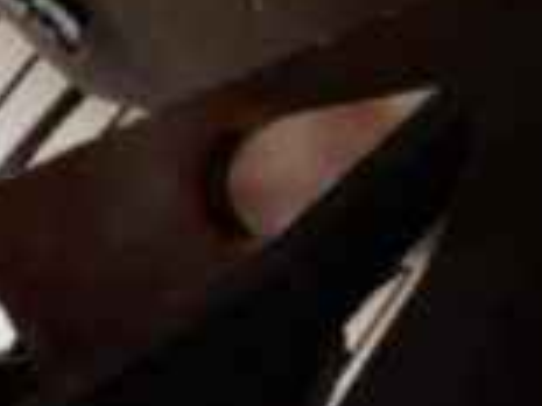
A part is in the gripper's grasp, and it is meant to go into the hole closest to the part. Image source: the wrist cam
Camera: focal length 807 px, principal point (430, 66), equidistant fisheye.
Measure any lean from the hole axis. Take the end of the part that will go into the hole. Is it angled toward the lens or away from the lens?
Toward the lens

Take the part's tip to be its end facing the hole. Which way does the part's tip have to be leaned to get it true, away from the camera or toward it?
Away

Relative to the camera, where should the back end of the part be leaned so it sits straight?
Toward the camera

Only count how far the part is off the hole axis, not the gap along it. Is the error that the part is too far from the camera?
Yes

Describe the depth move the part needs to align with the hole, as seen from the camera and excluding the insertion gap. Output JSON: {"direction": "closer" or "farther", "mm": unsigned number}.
{"direction": "closer", "mm": 1.7}

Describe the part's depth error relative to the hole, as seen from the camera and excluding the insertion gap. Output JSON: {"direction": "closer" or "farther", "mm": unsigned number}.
{"direction": "farther", "mm": 1.7}
